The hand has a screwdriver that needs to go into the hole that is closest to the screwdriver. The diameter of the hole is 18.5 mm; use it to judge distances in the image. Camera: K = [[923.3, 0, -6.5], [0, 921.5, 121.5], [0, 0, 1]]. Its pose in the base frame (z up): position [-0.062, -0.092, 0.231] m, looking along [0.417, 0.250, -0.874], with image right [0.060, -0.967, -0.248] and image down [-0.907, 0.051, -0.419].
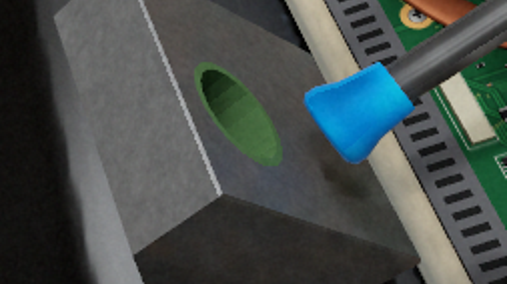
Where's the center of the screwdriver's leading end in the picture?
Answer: [325, 131]
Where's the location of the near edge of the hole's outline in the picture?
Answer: [220, 124]
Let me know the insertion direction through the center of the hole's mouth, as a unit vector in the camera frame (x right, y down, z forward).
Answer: [-0.62, 0.56, 0.55]
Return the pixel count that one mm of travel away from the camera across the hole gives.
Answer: 2.2
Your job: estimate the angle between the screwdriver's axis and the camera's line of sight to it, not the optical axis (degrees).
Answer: 86°
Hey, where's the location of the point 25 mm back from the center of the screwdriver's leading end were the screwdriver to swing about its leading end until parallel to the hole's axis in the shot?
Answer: [458, 41]
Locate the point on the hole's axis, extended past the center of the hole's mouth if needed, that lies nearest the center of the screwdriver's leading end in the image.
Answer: [277, 84]
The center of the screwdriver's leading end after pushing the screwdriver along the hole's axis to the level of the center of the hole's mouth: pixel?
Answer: [286, 158]
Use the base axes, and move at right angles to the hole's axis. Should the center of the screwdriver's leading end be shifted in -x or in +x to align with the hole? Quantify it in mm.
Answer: +x, 5.9 mm
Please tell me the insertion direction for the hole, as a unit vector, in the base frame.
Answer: [-0.32, 0.77, -0.56]
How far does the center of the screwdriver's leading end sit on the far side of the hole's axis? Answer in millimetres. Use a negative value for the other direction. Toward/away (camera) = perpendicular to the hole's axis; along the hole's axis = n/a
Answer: 4.4
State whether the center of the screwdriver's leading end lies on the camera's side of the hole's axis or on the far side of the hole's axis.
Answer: Far side
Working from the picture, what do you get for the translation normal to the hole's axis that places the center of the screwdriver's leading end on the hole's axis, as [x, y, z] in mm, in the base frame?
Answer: [5.9, 7.5, 6.9]
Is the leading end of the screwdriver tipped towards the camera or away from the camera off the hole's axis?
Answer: Towards
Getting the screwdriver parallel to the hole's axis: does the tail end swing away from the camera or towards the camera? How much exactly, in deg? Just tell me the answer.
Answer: Towards, 14°
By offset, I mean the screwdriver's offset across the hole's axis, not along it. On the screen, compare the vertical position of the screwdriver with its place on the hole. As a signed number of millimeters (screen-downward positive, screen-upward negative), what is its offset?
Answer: +10.9 mm
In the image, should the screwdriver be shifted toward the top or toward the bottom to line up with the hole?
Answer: Toward the top
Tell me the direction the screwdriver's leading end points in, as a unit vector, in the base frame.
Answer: [-0.42, 0.84, -0.35]
